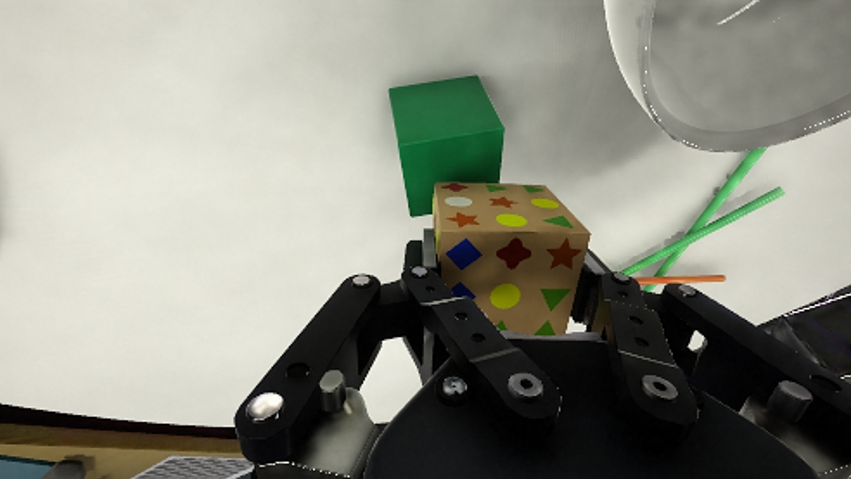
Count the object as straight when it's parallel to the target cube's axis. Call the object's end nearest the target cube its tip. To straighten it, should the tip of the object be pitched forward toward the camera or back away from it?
The tip should be pitched forward toward the camera.
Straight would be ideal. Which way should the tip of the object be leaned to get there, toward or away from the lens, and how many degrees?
Toward the lens, 25°
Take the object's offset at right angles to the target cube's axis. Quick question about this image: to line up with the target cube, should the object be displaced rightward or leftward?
It should be displaced leftward.
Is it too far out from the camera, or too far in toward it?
Too far out from the camera, 24.3 mm.
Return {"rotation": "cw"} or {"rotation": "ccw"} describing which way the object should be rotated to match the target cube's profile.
{"rotation": "ccw"}
